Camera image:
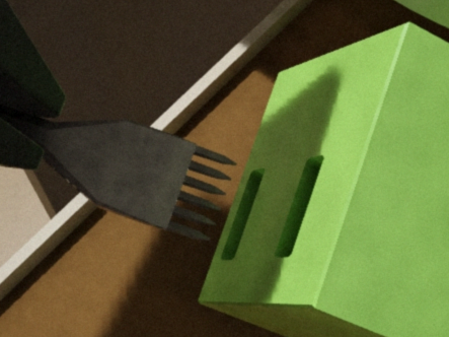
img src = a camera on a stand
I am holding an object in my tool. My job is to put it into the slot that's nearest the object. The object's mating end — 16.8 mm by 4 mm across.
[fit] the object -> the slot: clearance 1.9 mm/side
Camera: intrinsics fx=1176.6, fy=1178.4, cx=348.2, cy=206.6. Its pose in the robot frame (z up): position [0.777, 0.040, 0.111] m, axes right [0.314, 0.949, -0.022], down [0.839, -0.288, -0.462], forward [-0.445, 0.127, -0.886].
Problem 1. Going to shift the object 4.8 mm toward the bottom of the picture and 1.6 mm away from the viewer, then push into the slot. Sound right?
Not yet. That move goes the wrong way. Swing the object's rear end 4° toward the top of the picture and 18° toward the viewer, pivoting on its leading end. Roll it 3° anticlockwise, as seen from its rear end. Move the object 4.8 mm toward the top of the picture and 1.6 mm away from the viewer. Then slide it straight in.
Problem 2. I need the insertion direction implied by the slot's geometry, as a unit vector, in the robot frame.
[0.39, 0.73, -0.56]
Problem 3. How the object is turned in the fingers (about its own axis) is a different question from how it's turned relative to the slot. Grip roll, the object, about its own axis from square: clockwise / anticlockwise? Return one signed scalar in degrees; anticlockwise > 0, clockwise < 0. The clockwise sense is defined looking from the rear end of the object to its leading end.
-5
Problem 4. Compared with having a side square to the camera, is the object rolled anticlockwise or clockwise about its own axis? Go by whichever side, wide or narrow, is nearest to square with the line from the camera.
anticlockwise
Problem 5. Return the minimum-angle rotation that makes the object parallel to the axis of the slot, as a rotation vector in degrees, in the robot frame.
[-14, 11, 4]
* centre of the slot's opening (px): [299, 206]
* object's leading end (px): [223, 201]
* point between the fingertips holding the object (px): [33, 129]
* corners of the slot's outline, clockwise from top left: [307, 158], [325, 154], [290, 257], [273, 257]
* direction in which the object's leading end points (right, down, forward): [0.94, 0.33, 0.12]
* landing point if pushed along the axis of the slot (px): [291, 231]
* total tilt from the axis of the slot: 18°
